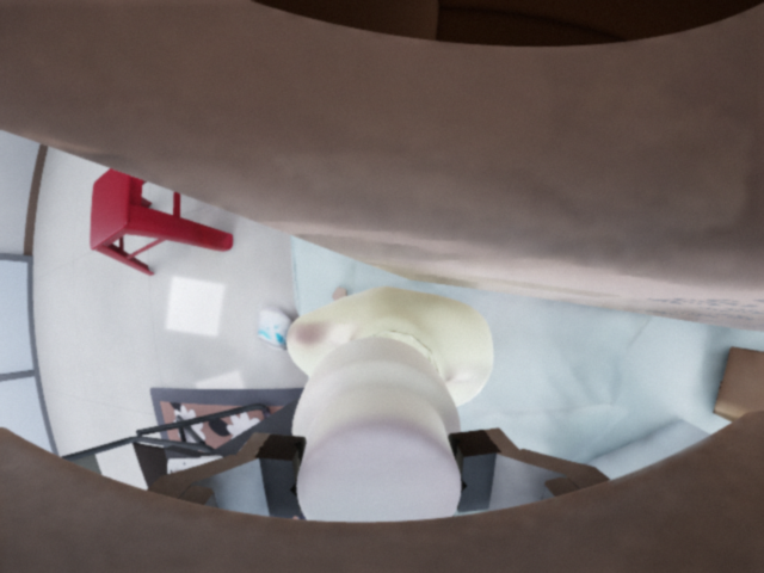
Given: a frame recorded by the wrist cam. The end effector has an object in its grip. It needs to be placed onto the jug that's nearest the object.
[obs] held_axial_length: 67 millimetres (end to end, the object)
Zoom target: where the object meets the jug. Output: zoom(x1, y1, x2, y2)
zoom(200, 243, 530, 573)
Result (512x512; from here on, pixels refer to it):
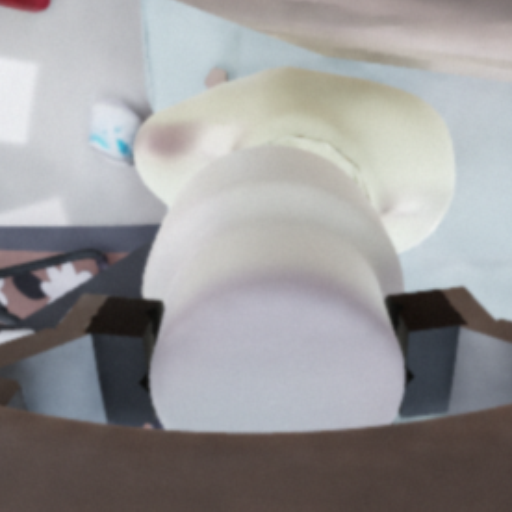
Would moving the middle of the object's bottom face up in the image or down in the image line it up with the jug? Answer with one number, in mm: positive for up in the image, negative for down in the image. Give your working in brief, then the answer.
Leading end at (271,248), jug at (295,209)
Gap along the axis ≈ 39.8 mm
Pushed straight on, it lands at (296,212)
Its miss has a component of 2.8 px down in the image
Scale that way ≈ 2.79 px/mm
Offset = 2.8 / 2.79 = 1.0 mm
=> 1.0
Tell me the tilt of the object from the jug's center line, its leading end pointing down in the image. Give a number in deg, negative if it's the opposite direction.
-2
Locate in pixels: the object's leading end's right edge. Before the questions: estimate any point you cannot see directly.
(377,244)
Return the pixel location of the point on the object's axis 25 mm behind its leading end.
(273,286)
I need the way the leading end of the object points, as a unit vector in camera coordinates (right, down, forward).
[-0.03, 0.00, 1.00]
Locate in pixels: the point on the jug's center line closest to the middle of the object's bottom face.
(269,244)
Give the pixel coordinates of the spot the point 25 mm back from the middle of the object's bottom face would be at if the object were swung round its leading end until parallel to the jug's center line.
(247,282)
